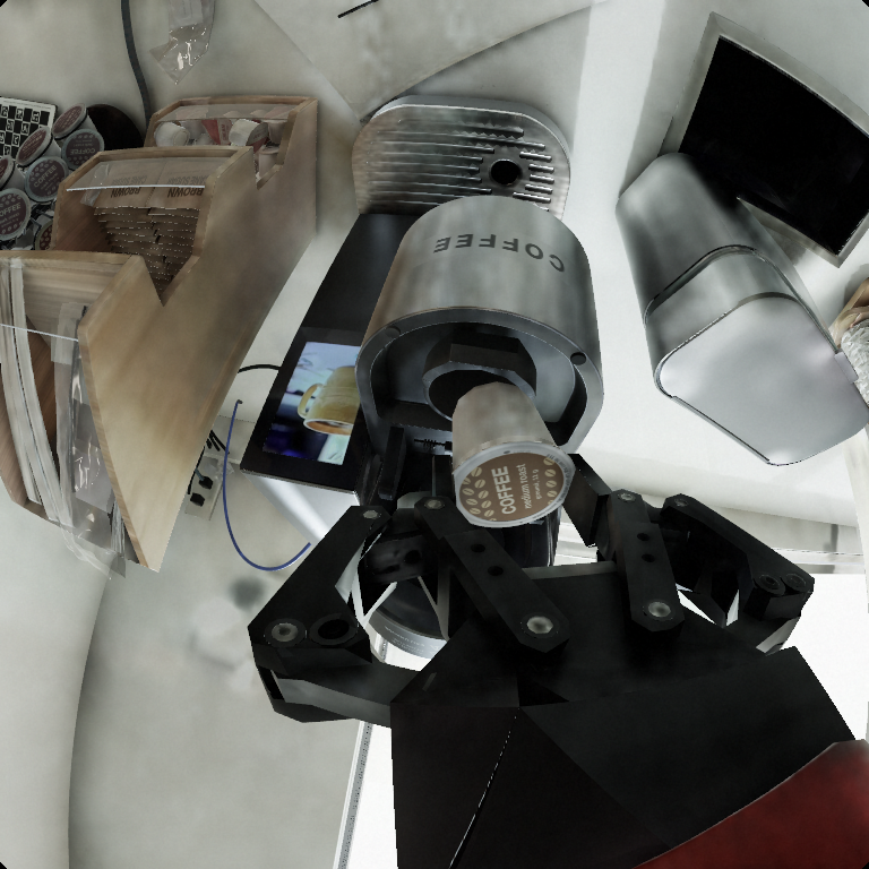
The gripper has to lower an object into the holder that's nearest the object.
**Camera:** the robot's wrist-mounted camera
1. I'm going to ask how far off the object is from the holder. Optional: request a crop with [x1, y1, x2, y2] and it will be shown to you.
[360, 340, 590, 570]
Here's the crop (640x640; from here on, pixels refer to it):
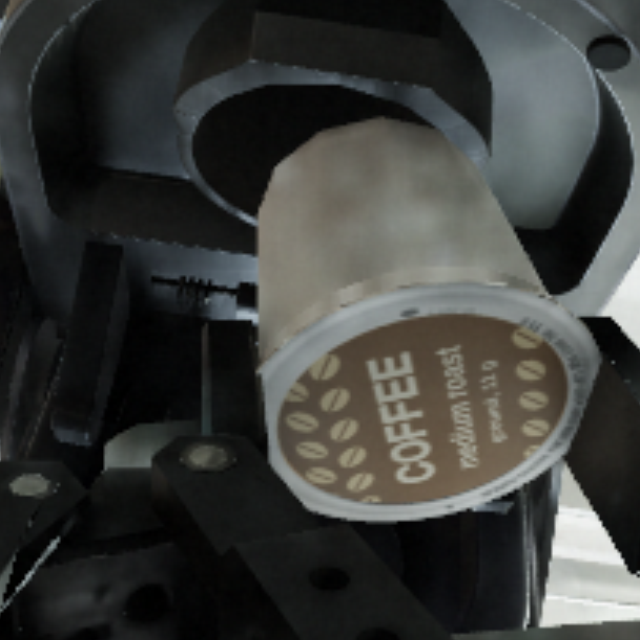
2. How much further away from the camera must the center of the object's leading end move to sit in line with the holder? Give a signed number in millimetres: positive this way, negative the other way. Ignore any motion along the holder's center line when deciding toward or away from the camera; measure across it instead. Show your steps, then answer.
Leading end at [370, 205], holder at [325, 165]
Gap along the axis ≈ 9.2 mm
Pushed straight in, it lands at [375, 159]
Its miss has a component of 11.9 px closer to the camera
Scale that way ≈ 3.41 px/mm
Offset = 11.9 / 3.41 = 3.5 mm
So: 3.5
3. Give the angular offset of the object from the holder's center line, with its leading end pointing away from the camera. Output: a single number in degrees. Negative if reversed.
16
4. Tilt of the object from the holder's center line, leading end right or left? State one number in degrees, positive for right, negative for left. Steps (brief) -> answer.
Leading end at [370, 205]
30 mm back along its center line: [406, 341]
If it were straight, that would be at [352, 371]
The difference has a component of 48.3 px right
At about 6.78 px/mm, that's 48.3 / 6.78 = 7.1 mm
Its back end leans asin(7.1 / 30) = 14° that way, so its leading end points left
So: -14
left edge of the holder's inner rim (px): [192, 150]
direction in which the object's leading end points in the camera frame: [-0.07, -0.69, 0.72]
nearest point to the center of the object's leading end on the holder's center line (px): [319, 210]
